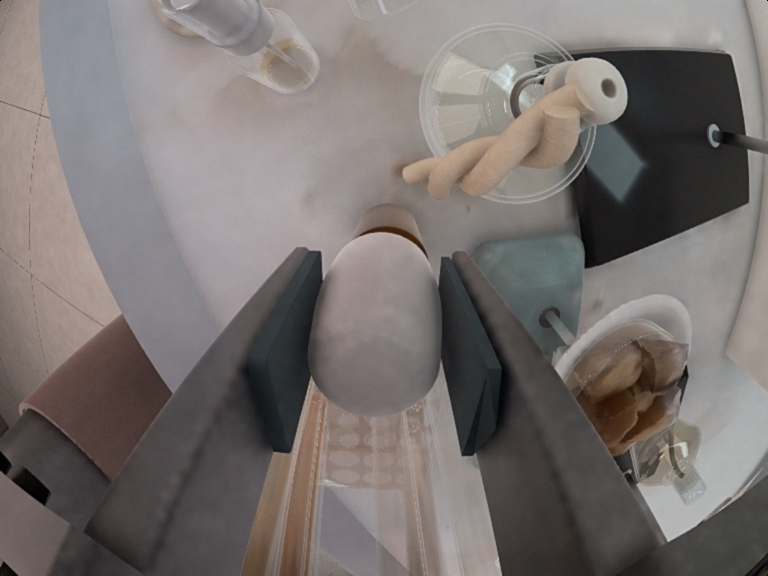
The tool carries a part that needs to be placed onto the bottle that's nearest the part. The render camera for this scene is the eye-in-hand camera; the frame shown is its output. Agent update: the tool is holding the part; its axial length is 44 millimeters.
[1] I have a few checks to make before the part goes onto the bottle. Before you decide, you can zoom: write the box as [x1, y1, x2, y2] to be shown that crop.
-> [170, 110, 500, 440]
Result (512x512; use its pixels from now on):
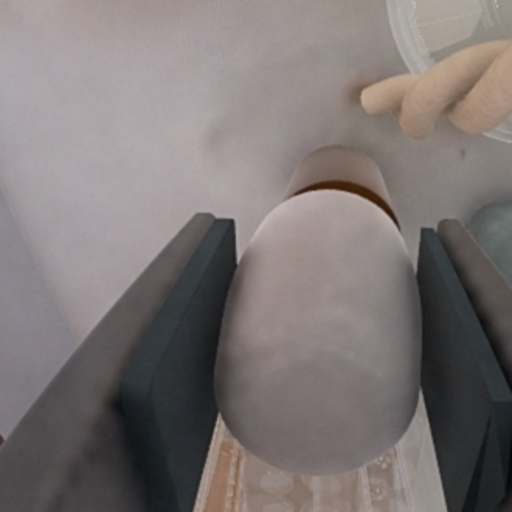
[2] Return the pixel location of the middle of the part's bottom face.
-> (328, 266)
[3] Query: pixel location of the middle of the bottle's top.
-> (336, 250)
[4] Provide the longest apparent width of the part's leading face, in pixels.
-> 158
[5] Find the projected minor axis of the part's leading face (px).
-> 146
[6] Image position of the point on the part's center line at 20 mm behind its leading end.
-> (323, 317)
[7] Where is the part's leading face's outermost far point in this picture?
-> (328, 336)
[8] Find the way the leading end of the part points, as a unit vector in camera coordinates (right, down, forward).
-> [0.03, -0.39, 0.92]
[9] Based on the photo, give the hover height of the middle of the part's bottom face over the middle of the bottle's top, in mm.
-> 23.6
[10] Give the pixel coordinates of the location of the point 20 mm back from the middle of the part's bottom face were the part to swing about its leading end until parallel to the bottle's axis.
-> (327, 317)
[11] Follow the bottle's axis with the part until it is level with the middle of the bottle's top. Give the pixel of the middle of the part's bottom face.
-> (329, 227)
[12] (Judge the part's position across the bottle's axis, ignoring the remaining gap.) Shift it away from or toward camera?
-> Away
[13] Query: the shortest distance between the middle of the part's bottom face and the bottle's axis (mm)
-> 5.8
